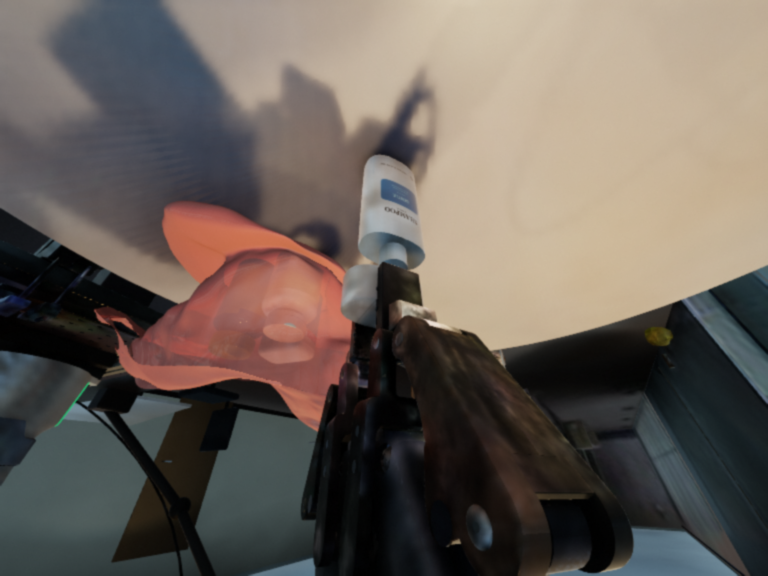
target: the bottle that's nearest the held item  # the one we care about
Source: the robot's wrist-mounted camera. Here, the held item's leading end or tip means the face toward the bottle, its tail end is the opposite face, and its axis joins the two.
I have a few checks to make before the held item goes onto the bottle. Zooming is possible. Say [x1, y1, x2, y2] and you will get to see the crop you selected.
[320, 200, 450, 330]
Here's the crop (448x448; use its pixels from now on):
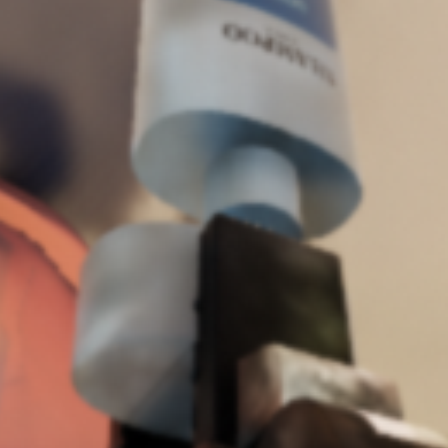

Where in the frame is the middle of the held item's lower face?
[219, 293]

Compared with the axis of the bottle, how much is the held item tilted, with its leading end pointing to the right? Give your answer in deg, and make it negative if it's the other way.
0

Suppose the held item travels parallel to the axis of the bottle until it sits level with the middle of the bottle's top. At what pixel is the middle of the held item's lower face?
[218, 216]

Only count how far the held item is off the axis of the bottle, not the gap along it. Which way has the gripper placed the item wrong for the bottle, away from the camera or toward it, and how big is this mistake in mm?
Toward the camera, 5.9 mm.

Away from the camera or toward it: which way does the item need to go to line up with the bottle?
away

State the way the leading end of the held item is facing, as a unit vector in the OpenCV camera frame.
[-0.02, -0.79, 0.61]

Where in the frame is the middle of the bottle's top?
[251, 238]

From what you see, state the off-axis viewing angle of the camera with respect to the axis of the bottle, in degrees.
48

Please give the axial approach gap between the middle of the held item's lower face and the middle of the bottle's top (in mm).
17.1

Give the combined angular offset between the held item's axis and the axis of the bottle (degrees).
1
